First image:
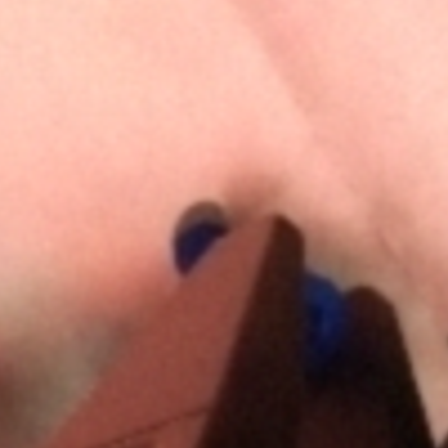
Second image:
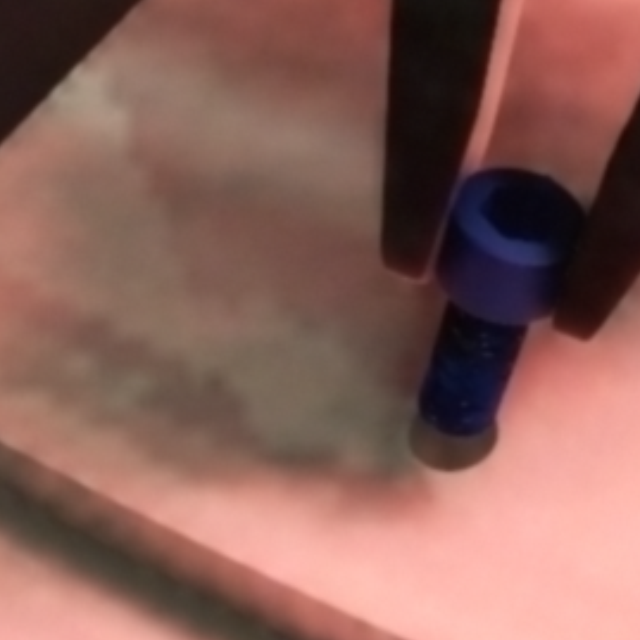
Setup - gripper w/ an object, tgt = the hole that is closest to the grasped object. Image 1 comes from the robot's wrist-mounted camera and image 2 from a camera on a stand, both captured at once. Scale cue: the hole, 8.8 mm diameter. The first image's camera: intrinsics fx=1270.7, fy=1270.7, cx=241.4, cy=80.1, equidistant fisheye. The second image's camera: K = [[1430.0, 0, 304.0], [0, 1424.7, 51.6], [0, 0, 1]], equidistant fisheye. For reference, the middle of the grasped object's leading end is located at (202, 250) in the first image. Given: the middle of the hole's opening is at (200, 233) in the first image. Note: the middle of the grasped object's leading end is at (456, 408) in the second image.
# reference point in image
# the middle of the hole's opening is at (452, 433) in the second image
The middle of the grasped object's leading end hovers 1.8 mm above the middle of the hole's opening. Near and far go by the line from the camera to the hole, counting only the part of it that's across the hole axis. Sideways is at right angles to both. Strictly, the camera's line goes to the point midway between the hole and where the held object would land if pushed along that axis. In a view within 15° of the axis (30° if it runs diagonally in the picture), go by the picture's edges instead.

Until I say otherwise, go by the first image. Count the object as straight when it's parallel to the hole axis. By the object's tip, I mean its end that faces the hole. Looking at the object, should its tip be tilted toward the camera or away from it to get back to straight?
toward

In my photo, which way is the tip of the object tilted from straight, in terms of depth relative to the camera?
Away from the camera
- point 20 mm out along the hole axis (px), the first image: (307, 283)
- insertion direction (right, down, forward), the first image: [-0.66, -0.21, 0.73]
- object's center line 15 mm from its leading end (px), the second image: (488, 311)
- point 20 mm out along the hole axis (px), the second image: (431, 312)
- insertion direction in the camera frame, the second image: [0.17, 0.75, 0.64]
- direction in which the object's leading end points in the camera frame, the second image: [-0.13, 0.78, 0.61]
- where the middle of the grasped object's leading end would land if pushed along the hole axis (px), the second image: (457, 418)
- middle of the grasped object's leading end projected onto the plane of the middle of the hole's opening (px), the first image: (193, 246)

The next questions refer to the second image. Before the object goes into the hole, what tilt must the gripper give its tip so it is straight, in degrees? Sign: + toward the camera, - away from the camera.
-1.6°

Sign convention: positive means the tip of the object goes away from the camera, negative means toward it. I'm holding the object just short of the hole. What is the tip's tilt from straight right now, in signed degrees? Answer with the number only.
-1.6
